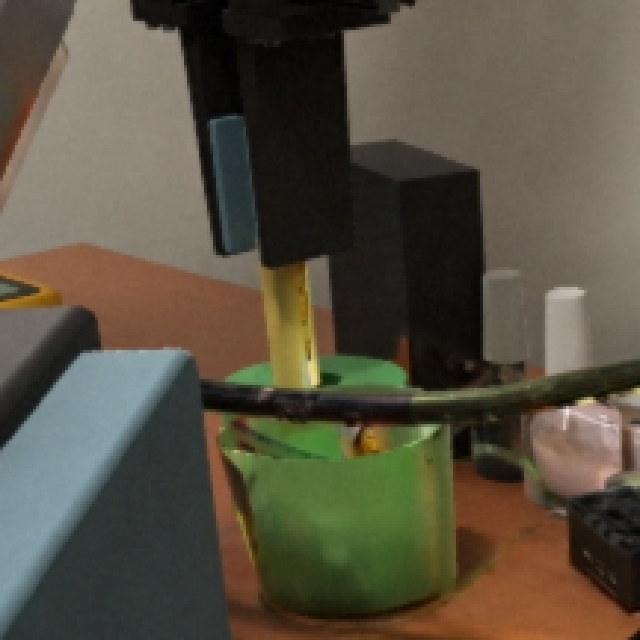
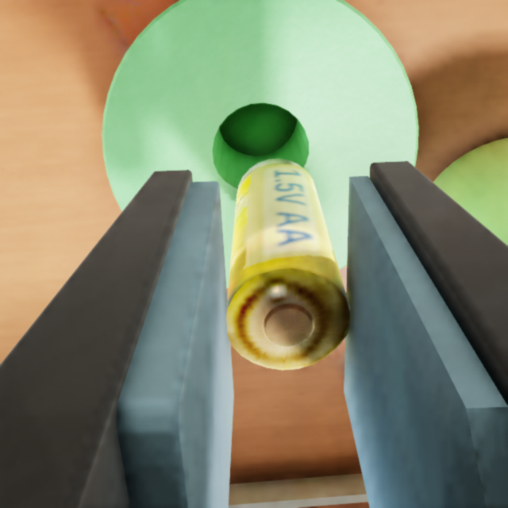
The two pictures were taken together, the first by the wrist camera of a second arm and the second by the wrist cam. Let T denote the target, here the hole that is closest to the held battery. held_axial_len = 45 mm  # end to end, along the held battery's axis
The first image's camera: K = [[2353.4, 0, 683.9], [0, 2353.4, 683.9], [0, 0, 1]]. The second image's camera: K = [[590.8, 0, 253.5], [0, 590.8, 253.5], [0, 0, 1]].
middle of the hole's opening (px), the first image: (313, 381)
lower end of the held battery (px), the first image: (296, 384)
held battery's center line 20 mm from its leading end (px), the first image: (289, 318)
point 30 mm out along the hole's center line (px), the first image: (304, 283)
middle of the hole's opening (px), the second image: (260, 152)
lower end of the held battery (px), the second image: (276, 195)
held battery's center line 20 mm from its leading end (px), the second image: (280, 238)
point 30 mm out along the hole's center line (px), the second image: (266, 208)
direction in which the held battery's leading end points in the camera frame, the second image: [0.00, -0.41, 0.91]
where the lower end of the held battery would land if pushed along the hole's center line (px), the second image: (276, 193)
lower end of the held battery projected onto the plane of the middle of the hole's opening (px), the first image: (297, 388)

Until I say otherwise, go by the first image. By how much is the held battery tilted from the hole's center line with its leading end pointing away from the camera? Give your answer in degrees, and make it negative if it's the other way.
-0.4

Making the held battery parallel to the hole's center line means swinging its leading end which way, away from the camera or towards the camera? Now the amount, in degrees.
0.4° away

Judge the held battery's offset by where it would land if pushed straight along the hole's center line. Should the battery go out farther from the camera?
Yes

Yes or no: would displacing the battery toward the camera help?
No

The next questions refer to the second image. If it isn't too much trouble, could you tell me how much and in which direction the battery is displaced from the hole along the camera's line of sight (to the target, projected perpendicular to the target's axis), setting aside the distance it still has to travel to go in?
8.0 mm away from the camera

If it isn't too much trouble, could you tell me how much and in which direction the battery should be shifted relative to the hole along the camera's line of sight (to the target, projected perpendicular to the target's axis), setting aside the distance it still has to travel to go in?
8.0 mm toward the camera
